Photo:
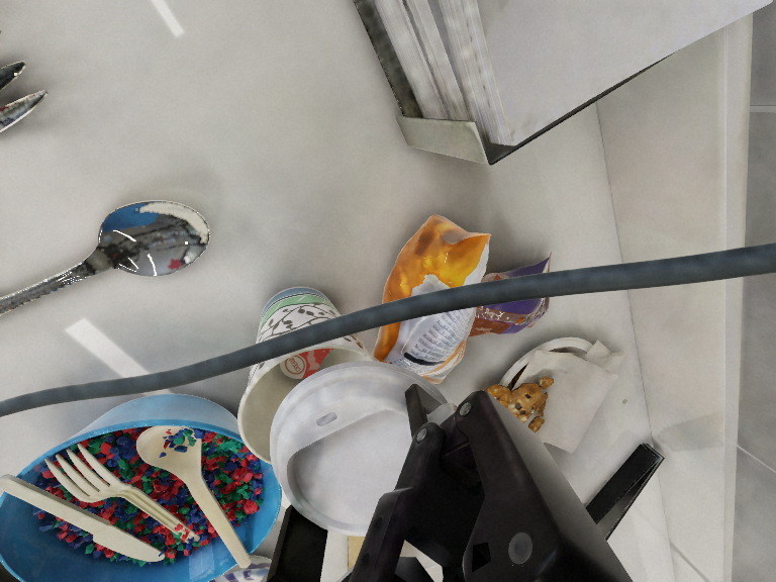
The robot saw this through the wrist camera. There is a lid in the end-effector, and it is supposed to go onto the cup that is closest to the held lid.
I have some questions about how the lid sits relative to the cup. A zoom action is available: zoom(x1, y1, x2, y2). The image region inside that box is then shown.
zoom(140, 182, 540, 582)
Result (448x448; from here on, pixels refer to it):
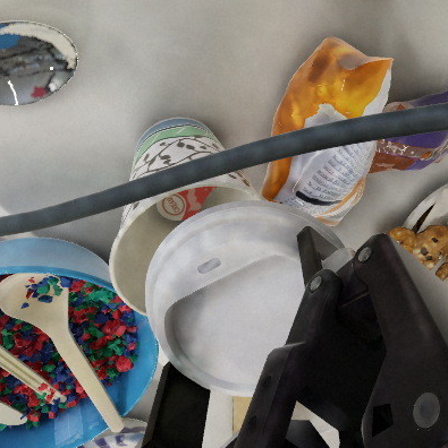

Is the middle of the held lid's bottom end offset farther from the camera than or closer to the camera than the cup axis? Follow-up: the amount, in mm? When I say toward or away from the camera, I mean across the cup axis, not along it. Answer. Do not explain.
6.2 mm closer

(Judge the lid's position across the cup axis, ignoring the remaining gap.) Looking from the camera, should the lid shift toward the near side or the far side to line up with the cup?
Far side

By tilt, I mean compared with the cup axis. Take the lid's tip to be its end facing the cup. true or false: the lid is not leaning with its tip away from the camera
false

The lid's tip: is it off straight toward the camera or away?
Away, by 11.0°.

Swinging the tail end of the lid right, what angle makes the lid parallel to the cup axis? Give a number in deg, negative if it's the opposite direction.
14.6
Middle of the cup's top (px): [201, 257]
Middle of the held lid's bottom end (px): [252, 295]
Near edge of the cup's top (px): [179, 187]
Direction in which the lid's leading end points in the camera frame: [-0.04, -0.30, 0.95]
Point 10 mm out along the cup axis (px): [205, 271]
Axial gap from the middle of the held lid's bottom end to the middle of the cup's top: 40.0 mm
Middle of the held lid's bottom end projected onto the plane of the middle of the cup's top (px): [231, 237]
